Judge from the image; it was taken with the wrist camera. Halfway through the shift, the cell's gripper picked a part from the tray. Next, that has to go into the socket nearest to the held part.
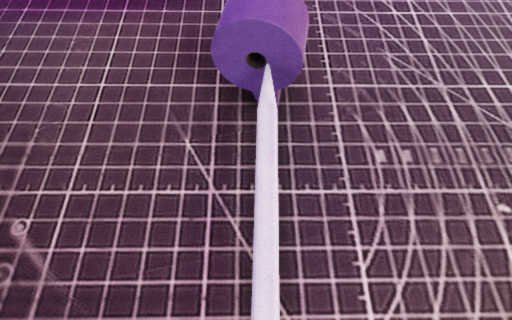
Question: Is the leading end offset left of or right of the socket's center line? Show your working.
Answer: Leading end at (267, 64), socket at (256, 60)
Gap along the axis ≈ 0.8 mm
Pushed straight in, it lands at (268, 62)
Its miss has a component of 12.1 px right
Scale that way ≈ 2.95 px/mm
Offset = 12.1 / 2.95 = 4.1 mm
So: Right
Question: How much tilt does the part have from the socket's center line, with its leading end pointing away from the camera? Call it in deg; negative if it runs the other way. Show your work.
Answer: If it were straight, the part would be seen about 44° from end-on
It's seen about 46° from end-on
Its tail end leans 46 - 44 = 2° farther from the camera, so its leading end points closer to the camera
So: -2
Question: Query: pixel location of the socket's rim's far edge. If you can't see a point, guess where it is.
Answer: (254, 67)
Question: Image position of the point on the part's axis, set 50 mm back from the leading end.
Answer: (266, 207)
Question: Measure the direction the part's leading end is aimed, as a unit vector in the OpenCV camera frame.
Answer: [0.02, -0.90, 0.44]
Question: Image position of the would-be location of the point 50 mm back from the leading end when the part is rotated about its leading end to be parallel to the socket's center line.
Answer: (237, 202)
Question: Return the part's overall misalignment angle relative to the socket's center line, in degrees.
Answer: 9 deg
